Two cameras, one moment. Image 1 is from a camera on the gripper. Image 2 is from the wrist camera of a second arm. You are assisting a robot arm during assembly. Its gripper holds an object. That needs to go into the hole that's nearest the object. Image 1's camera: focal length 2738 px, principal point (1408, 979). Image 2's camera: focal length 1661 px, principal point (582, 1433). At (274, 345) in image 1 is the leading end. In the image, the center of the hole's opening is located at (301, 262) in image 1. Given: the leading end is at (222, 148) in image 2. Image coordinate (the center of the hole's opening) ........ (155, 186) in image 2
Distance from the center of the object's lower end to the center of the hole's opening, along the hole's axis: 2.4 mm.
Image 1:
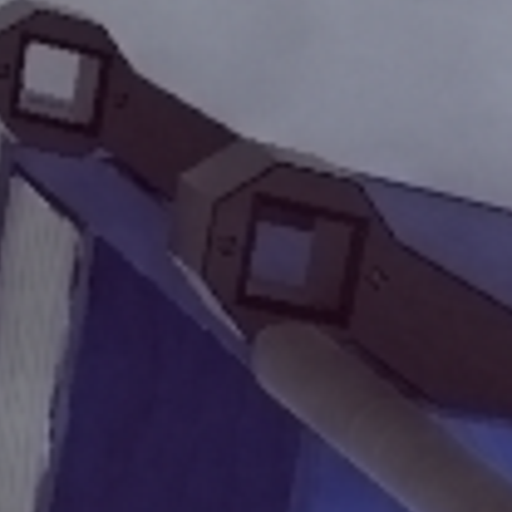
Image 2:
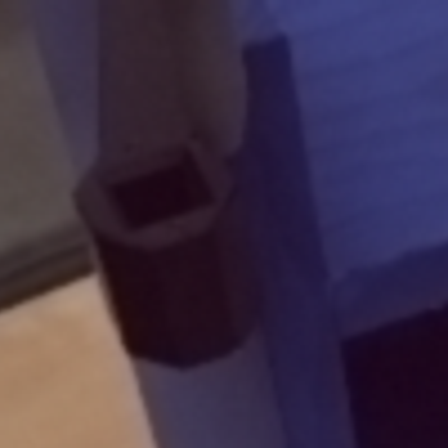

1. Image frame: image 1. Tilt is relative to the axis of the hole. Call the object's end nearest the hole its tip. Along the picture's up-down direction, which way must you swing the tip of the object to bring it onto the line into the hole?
Downward
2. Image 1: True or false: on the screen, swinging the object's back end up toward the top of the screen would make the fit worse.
False
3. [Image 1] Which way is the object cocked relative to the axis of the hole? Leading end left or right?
Left
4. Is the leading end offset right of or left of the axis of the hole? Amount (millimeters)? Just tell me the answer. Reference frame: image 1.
4 mm left
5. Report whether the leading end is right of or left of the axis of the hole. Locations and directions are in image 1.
Left
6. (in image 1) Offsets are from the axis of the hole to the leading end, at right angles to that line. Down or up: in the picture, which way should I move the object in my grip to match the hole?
up
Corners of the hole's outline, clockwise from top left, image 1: (260, 200), (362, 225), (342, 322), (241, 299)
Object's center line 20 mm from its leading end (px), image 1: (374, 426)
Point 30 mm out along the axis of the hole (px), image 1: (414, 344)
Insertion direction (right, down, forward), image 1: [-0.56, -0.38, 0.74]
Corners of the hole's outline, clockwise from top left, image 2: (102, 172), (182, 147), (210, 201), (128, 227)
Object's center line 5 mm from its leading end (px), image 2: (210, 81)
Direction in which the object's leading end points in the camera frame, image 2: [0.02, 0.44, 0.90]
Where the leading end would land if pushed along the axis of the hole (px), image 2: (228, 176)
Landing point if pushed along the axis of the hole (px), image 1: (266, 339)
